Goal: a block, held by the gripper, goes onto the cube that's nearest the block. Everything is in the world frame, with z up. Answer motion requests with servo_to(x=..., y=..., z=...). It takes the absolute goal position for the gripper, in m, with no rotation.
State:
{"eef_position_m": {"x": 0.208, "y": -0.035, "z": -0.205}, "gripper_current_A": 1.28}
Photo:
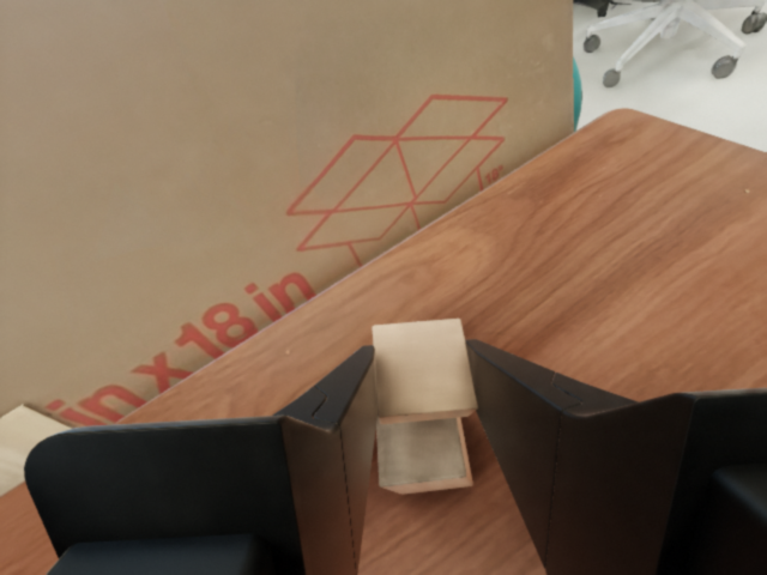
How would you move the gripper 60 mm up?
servo_to(x=0.208, y=-0.035, z=-0.145)
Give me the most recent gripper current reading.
1.28 A
